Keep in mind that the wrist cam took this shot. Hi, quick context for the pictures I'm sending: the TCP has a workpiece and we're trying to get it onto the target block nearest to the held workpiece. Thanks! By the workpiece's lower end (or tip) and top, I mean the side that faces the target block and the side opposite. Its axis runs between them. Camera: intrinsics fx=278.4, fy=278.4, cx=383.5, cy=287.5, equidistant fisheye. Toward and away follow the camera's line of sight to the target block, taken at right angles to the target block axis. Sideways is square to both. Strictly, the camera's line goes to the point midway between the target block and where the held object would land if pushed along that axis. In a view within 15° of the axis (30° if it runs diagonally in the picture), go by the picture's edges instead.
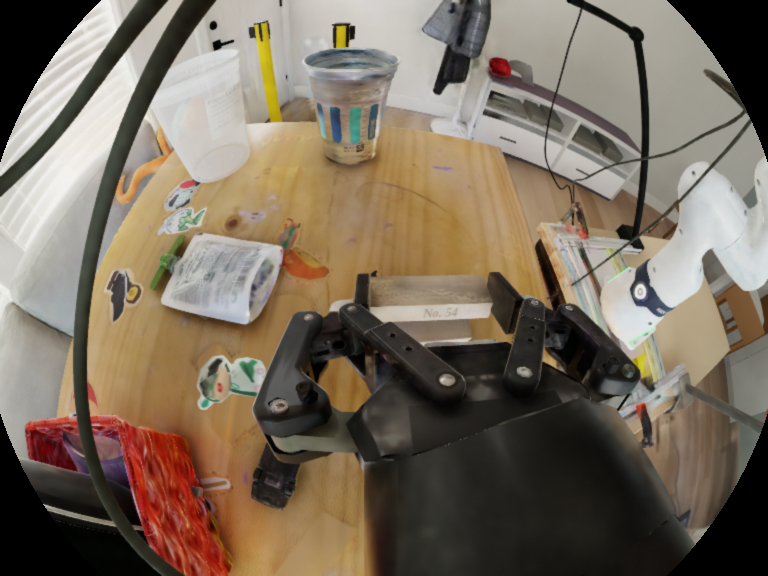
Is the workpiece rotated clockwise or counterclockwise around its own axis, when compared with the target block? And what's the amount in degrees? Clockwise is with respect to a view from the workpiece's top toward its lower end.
clockwise, 4°
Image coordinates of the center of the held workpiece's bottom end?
(427, 305)
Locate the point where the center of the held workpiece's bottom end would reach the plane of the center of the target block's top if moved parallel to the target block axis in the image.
(422, 315)
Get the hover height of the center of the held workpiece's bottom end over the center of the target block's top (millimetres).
16.8 mm
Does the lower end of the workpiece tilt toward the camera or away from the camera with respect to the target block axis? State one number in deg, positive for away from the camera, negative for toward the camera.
-13
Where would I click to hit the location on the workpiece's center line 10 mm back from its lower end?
(429, 294)
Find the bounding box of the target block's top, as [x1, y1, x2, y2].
[360, 305, 473, 347]
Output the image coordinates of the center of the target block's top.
(418, 325)
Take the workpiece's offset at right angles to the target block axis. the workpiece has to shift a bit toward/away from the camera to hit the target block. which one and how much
toward, 7.9 mm
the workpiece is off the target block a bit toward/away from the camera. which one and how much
away, 7.9 mm
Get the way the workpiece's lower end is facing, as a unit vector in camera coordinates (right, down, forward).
[-0.02, 0.70, 0.71]
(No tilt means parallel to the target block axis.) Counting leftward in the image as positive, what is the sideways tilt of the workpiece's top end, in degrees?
12°
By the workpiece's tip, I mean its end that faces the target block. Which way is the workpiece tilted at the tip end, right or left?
Right
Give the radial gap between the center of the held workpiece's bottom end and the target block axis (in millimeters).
8.0 mm
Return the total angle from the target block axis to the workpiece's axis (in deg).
18°
